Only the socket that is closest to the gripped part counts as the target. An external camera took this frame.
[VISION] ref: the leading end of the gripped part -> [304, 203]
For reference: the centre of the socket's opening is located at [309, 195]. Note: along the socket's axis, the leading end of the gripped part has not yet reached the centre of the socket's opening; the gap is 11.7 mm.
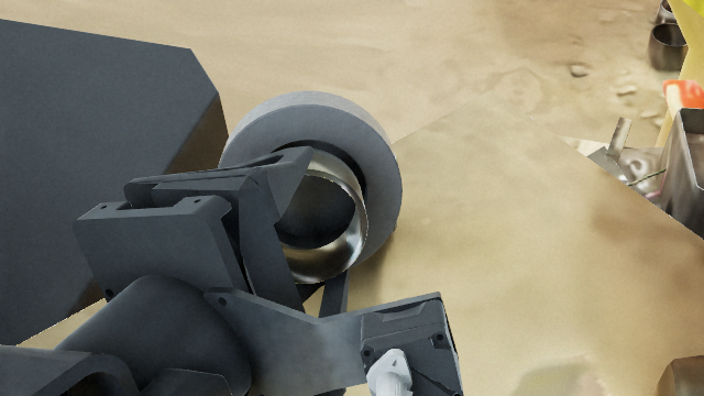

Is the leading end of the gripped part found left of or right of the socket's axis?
Left

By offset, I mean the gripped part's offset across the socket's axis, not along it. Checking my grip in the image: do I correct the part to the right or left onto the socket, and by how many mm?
Right, 2 mm

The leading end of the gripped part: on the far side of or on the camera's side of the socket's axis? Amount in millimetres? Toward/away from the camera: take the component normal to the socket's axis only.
Camera's side, 1 mm

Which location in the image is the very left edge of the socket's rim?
[249, 194]

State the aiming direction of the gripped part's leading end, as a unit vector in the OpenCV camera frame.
[-0.07, -0.37, 0.93]

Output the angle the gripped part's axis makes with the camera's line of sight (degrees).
22°

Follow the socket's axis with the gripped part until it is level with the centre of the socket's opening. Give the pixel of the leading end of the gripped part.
[304, 193]
